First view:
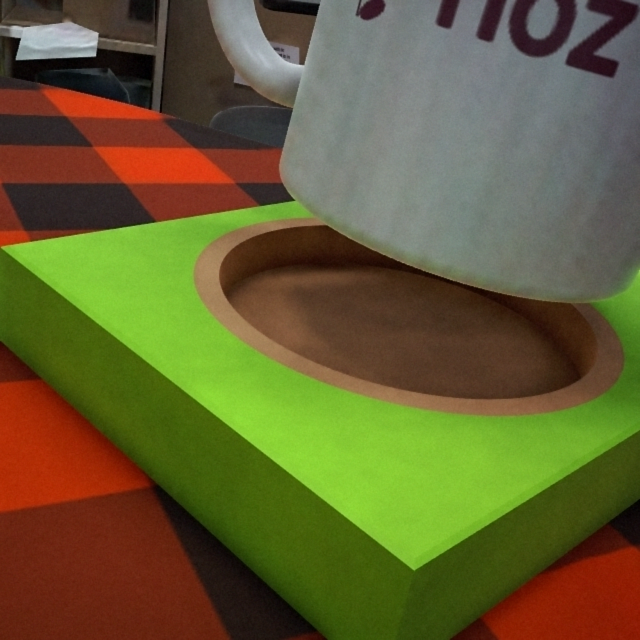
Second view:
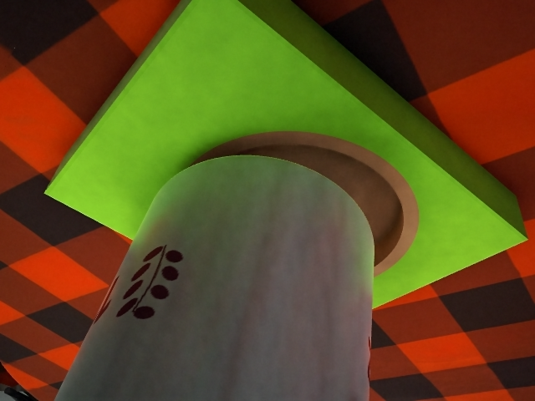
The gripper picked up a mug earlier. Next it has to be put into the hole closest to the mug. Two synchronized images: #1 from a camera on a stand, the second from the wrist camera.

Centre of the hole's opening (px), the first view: (407, 296)
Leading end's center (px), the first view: (450, 225)
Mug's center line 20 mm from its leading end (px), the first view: (479, 141)
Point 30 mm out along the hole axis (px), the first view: (436, 168)
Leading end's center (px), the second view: (259, 241)
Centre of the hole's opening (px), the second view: (292, 225)
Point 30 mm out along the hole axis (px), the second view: (285, 290)
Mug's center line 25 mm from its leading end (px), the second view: (246, 295)
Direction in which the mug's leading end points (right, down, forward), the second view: [0.16, -0.66, 0.73]
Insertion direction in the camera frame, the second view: [0.11, -0.73, 0.67]
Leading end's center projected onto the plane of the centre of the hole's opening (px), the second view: (264, 211)
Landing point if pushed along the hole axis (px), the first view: (436, 283)

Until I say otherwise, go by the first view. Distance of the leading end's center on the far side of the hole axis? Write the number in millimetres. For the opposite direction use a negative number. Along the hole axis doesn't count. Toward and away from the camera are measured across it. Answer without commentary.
11.7

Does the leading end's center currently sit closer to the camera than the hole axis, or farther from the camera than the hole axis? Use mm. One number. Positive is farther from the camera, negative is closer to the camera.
11.7

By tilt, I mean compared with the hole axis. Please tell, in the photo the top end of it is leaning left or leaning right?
right

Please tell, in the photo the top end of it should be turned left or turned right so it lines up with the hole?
left

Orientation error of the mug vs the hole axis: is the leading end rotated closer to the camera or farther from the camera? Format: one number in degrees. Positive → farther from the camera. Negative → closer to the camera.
-3

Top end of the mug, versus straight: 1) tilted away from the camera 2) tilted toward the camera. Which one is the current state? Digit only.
1
